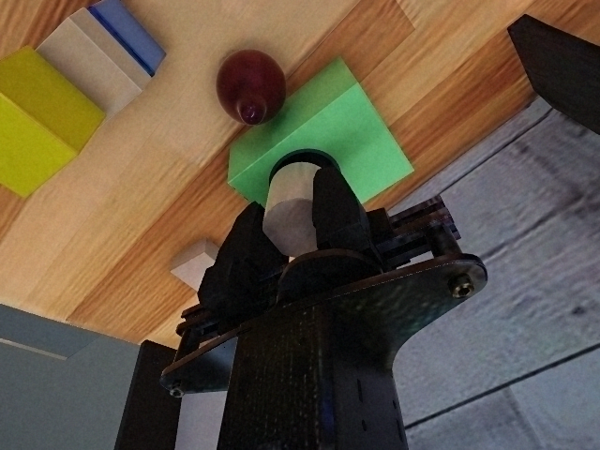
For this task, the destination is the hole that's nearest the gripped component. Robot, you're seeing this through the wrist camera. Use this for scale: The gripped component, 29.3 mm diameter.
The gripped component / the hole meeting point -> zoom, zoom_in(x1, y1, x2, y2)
zoom_in(200, 100, 350, 250)
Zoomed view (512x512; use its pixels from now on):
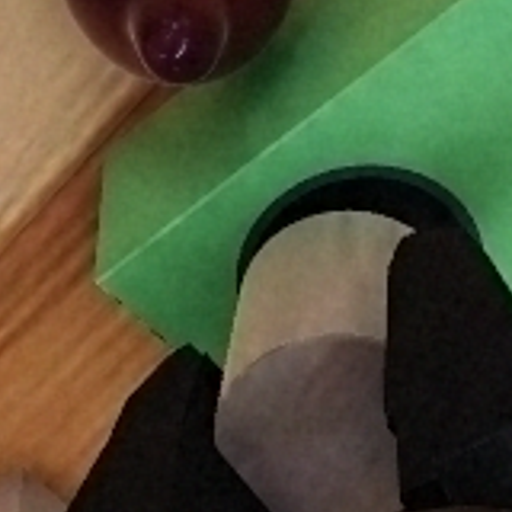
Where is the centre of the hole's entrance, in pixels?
(361, 276)
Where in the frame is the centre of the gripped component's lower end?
(349, 308)
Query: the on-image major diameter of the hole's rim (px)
223 px
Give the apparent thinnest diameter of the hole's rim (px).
185 px
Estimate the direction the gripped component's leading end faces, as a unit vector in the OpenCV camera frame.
[0.03, -0.59, 0.80]
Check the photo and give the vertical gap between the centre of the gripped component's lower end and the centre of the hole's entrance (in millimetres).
7.5 mm
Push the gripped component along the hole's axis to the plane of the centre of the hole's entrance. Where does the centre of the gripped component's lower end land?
(343, 277)
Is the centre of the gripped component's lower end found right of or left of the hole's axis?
Left
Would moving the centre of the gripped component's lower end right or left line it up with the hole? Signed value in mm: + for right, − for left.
+2.4
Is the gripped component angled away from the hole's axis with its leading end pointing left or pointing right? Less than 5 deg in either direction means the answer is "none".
Right
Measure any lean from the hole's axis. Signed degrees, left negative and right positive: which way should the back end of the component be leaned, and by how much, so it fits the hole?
+7°
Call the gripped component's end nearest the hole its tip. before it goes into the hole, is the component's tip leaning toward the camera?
no
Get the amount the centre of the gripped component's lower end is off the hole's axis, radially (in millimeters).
2.5 mm
